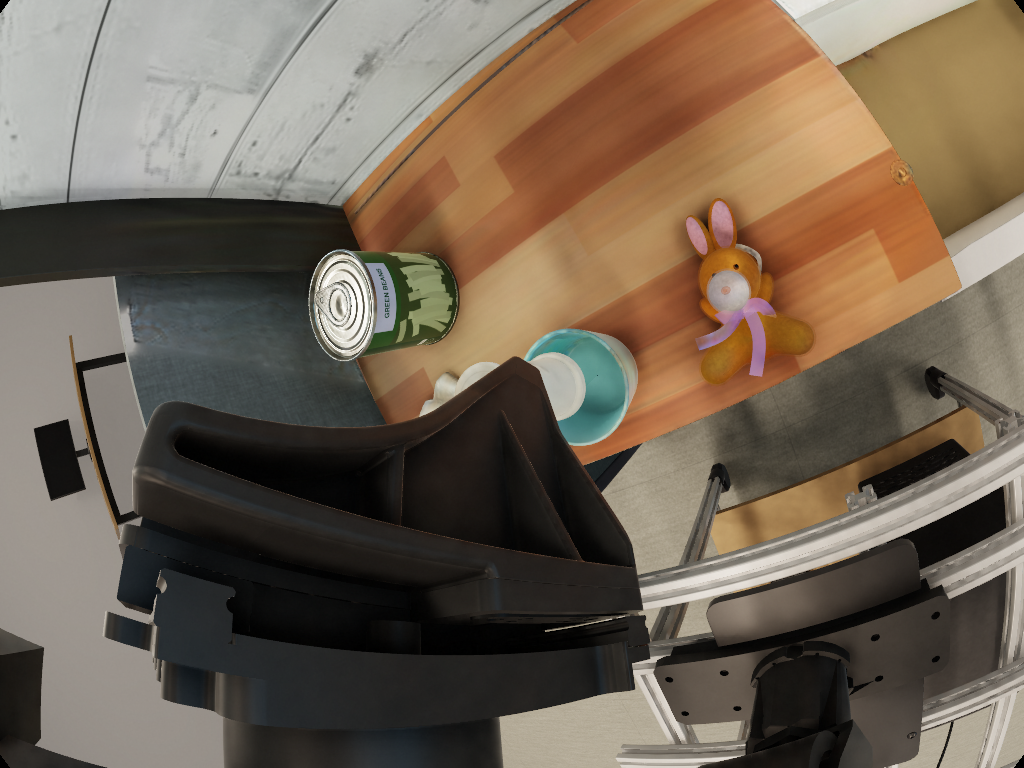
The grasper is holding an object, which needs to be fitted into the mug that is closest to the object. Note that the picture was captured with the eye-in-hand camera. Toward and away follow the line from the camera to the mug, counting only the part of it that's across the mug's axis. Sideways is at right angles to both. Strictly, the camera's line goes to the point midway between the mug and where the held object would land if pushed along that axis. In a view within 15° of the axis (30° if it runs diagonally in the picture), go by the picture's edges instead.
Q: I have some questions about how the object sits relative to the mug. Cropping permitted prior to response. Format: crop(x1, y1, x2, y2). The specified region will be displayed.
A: crop(480, 260, 710, 490)
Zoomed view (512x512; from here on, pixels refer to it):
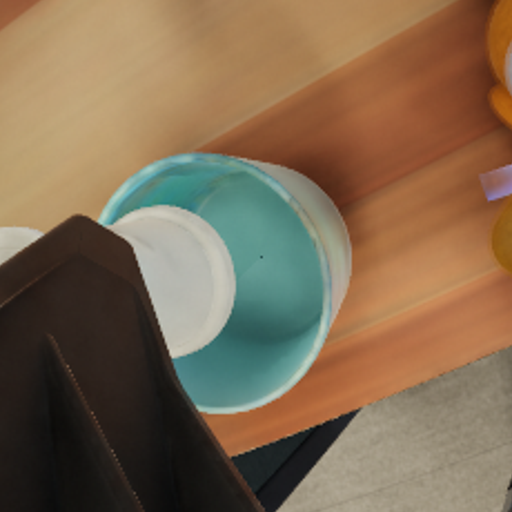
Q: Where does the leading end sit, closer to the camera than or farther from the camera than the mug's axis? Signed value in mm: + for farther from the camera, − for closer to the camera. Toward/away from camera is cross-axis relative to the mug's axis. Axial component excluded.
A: -5.6
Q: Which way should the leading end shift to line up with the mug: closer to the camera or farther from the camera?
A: farther
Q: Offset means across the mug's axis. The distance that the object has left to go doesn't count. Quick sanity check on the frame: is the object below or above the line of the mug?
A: Above
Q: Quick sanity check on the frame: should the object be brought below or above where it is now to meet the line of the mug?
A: Below
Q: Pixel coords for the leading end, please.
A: [168, 280]
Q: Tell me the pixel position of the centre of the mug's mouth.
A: [202, 287]
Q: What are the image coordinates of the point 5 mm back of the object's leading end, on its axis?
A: [156, 283]
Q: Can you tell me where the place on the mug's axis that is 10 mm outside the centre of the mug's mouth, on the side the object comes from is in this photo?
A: [182, 297]
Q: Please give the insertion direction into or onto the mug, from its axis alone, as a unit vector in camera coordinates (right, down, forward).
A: [0.52, -0.20, 0.83]
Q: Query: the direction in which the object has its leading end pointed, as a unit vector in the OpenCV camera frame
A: [0.54, -0.13, 0.83]
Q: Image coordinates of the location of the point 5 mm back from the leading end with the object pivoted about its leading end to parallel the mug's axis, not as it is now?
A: [156, 285]
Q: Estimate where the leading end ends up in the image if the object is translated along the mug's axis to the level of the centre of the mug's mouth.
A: [213, 258]
